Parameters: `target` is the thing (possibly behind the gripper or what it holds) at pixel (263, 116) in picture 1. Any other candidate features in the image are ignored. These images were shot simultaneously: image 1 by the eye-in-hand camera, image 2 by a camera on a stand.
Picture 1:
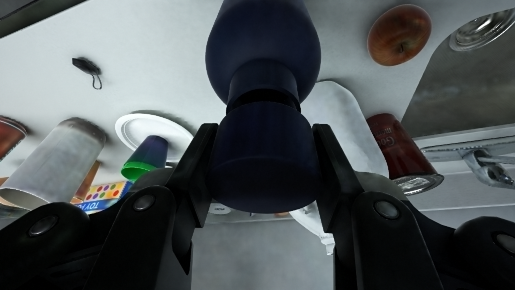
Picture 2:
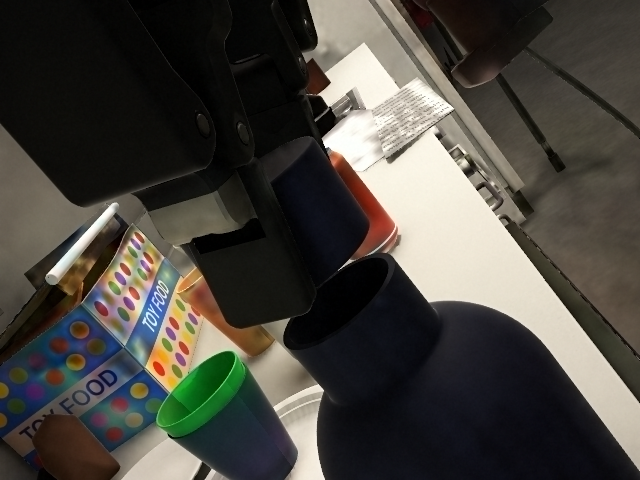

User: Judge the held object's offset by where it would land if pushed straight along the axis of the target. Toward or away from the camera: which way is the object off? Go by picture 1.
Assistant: Away from the camera
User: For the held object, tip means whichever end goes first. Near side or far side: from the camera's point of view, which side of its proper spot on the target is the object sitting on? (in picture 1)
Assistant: Far side
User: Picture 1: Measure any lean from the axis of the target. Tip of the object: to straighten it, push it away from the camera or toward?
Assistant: Toward
